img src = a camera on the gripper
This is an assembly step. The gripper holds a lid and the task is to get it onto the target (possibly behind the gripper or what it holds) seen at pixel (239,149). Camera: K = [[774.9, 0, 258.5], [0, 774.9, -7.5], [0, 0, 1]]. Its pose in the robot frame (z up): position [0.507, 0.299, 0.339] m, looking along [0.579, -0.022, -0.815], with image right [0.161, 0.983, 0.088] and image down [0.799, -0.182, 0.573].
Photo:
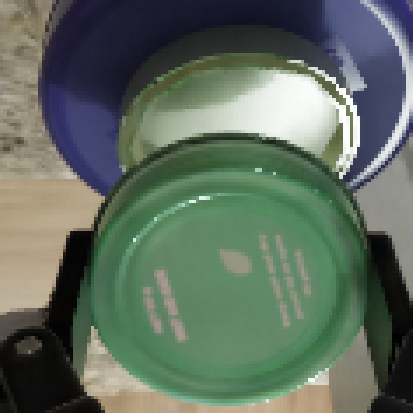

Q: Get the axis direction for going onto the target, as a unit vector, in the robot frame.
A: [0.00, 0.00, -1.00]
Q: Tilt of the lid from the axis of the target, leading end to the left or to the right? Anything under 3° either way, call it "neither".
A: neither
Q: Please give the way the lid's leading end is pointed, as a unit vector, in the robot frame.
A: [0.32, -0.02, -0.95]
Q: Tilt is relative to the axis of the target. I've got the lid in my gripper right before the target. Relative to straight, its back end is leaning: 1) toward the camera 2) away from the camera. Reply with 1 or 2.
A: 1
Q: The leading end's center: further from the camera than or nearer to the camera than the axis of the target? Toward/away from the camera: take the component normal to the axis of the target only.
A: Further
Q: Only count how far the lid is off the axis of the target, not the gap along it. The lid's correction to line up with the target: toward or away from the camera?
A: Toward
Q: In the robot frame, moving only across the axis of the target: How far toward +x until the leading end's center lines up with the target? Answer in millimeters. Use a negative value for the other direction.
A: -11
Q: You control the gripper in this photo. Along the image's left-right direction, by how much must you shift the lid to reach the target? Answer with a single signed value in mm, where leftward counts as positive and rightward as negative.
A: -5 mm
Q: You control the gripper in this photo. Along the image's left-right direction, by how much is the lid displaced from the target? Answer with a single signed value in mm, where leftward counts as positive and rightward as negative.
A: +5 mm
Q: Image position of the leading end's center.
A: (230, 256)
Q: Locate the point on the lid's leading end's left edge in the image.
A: (89, 268)
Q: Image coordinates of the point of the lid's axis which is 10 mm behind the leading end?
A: (230, 281)
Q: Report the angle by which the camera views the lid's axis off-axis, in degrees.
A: 35.0
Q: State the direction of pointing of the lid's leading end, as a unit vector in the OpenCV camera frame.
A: [-0.05, -0.28, 0.96]
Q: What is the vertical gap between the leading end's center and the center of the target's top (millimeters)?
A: 26
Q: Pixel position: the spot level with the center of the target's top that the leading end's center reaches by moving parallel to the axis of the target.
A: (224, 180)
